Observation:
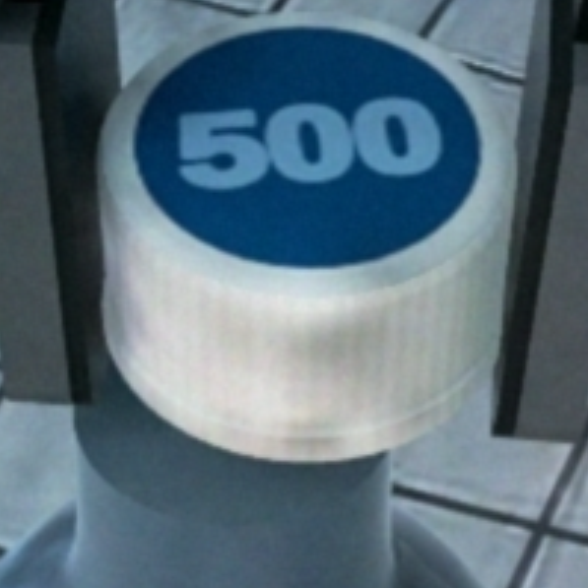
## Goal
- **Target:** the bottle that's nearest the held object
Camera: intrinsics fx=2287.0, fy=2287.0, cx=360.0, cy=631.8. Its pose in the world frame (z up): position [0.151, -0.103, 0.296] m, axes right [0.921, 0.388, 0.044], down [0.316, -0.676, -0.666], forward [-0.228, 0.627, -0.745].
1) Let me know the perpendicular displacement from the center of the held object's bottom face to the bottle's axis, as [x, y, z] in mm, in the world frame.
[-2.8, -6.8, 0.0]
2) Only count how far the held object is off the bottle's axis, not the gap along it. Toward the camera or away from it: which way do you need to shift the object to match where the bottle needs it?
Toward
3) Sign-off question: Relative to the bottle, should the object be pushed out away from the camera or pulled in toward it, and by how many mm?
In toward the camera, 5.1 mm
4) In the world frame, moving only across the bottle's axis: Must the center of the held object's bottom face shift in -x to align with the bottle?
Yes
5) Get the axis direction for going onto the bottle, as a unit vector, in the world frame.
[0.00, 0.00, -1.00]
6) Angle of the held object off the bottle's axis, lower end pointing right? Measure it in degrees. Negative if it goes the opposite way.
1
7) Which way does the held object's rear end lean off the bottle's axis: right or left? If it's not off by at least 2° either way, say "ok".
ok
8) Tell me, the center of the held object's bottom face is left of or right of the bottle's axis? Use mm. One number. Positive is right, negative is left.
5.3
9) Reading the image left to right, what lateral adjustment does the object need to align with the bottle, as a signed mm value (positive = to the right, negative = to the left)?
-5.3 mm
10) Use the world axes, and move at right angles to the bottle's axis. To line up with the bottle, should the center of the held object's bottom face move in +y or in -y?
-y
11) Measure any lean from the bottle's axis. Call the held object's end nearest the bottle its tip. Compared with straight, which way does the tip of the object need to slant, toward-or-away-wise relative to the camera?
Toward the camera
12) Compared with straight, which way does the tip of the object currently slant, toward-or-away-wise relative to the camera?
Away from the camera
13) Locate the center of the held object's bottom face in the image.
(304, 307)
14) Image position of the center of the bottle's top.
(234, 410)
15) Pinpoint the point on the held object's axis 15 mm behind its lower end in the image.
(307, 164)
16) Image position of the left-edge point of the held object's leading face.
(102, 304)
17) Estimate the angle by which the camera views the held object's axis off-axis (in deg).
43°
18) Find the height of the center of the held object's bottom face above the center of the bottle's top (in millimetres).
6.3 mm
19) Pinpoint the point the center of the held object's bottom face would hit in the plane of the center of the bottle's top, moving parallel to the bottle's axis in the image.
(302, 368)
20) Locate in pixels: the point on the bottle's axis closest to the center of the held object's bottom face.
(234, 349)
